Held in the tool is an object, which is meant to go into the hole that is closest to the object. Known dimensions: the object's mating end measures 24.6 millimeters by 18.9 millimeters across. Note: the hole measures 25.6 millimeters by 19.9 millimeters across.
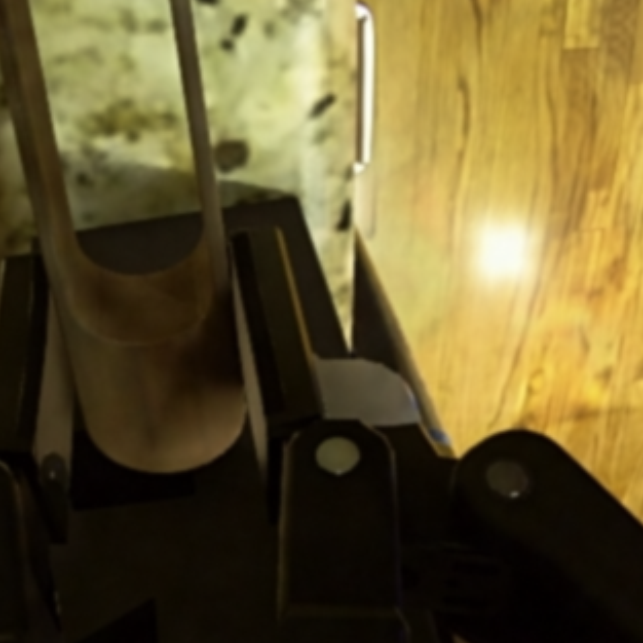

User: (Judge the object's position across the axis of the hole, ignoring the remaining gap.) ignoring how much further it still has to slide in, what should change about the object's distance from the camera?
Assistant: make it farther
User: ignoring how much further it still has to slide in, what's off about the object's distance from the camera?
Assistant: it's too close
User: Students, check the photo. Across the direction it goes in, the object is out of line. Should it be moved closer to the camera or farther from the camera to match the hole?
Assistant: Farther
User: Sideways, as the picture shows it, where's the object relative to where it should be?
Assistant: Too far right
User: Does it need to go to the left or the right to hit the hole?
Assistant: left
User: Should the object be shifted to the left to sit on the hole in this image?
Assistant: Yes
